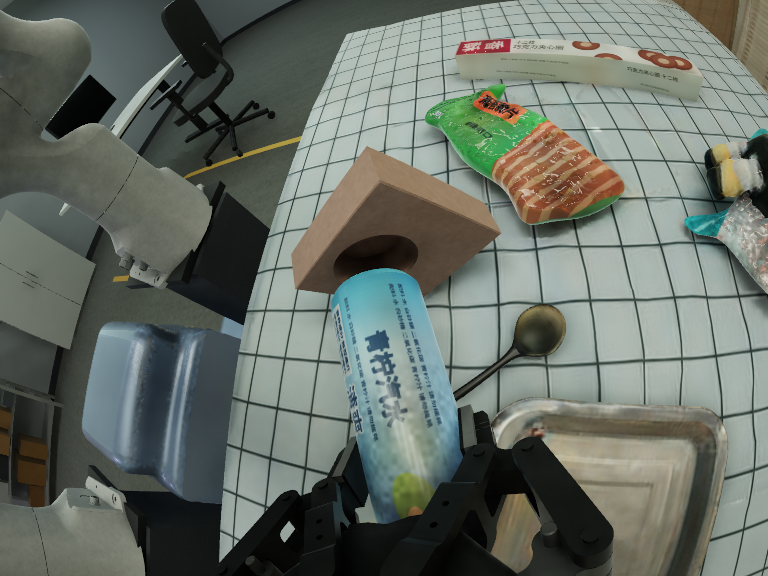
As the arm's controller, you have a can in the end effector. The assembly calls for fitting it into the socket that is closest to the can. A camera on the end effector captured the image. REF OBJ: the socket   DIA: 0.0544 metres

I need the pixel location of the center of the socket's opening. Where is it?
[376, 263]

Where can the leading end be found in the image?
[373, 290]

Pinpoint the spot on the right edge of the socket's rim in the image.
[418, 252]

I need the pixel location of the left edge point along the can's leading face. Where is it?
[334, 301]

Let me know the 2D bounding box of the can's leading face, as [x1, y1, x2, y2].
[333, 267, 412, 310]

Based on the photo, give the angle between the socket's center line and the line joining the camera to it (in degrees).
56

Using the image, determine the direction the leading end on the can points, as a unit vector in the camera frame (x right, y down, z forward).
[-0.23, -0.84, 0.49]

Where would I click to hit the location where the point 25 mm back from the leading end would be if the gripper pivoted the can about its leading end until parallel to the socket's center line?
[383, 328]

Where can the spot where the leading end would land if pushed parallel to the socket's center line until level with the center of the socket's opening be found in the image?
[366, 266]

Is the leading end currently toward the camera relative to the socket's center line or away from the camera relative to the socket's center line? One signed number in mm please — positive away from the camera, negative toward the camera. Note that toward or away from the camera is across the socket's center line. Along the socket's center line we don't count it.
0.1

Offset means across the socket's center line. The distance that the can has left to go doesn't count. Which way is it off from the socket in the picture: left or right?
Left

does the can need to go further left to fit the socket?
no

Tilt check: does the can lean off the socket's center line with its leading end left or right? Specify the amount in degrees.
1° right
